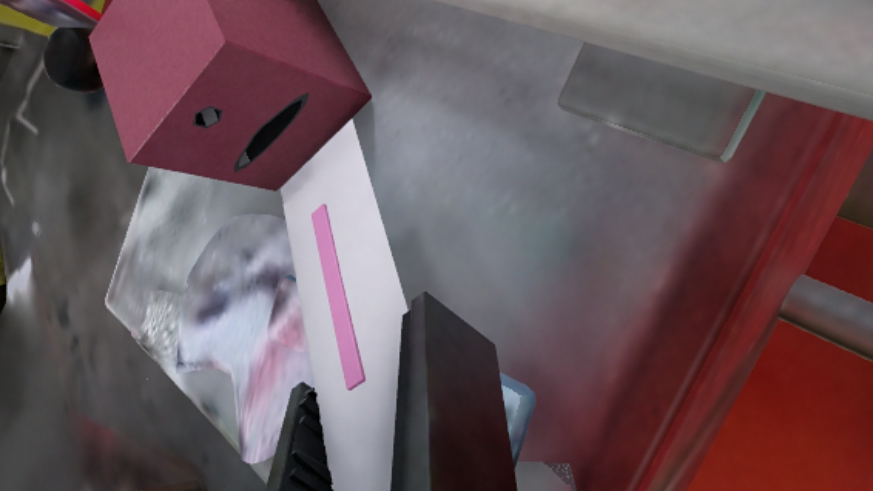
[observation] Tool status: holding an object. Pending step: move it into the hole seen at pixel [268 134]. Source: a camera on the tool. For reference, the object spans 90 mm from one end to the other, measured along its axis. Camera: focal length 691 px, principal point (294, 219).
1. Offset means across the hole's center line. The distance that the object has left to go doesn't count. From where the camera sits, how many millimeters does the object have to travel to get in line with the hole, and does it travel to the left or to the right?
9 mm, to the left
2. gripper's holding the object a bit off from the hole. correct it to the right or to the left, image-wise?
to the left
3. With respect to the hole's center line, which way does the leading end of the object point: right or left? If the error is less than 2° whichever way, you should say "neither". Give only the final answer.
right
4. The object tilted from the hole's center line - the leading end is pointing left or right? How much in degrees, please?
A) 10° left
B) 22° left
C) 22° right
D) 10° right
D
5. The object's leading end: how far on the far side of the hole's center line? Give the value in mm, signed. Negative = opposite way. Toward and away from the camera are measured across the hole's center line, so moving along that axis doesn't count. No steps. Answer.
-9
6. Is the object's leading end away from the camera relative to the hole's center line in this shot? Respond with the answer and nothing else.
no
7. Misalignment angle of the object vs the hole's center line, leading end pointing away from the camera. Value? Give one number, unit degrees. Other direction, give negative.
+13
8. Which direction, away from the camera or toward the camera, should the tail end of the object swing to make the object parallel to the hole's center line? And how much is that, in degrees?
13° away
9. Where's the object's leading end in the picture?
(314, 155)
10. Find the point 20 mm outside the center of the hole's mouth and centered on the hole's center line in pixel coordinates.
(292, 187)
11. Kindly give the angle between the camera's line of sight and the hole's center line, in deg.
54
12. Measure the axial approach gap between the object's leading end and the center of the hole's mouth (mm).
19
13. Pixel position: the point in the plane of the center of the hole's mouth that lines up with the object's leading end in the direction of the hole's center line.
(289, 103)
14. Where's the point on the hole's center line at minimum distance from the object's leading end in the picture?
(291, 184)
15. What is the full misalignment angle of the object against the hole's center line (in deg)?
16
